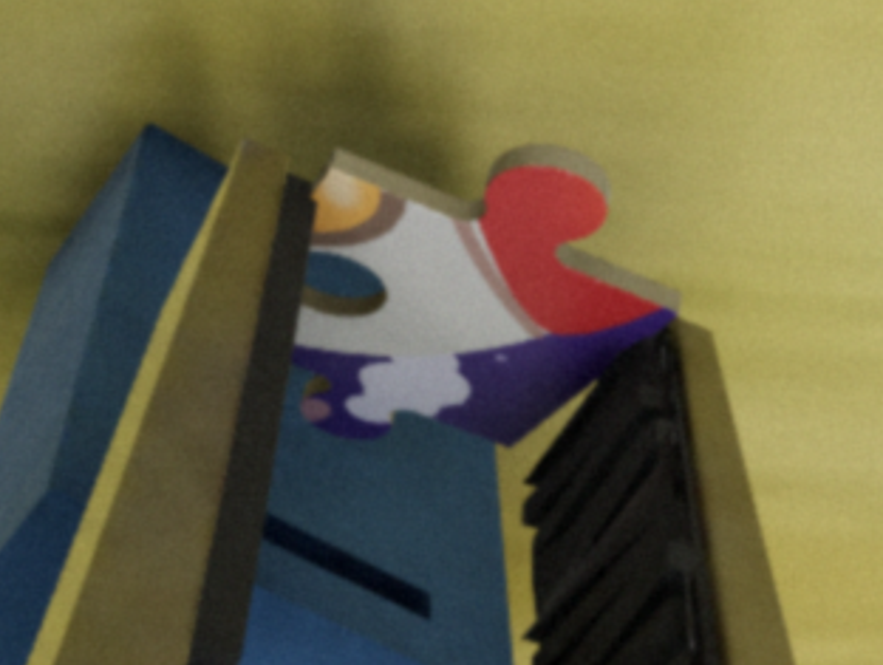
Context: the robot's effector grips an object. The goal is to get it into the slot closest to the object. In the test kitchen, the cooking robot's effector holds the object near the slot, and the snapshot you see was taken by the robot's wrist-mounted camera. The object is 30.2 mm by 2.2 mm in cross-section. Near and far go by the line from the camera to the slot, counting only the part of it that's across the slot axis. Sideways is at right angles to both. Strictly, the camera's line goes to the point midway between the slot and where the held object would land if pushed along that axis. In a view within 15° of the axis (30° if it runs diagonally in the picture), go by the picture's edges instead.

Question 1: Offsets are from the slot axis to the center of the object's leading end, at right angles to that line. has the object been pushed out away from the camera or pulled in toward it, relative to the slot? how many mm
pushed out away from the camera, 0.7 mm
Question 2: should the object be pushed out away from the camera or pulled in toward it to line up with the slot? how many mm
pulled in toward the camera, 0.7 mm
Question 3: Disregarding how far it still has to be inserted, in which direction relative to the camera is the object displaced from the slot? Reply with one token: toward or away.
away
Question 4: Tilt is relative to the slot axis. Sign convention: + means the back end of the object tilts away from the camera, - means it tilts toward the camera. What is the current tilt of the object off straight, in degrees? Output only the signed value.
-26.2
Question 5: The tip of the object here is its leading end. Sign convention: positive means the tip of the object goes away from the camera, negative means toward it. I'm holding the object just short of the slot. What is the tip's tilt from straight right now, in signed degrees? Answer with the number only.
26.2
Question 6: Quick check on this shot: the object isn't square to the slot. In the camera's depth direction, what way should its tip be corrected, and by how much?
Toward the camera, 26.2°
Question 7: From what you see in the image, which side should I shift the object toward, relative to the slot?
The right
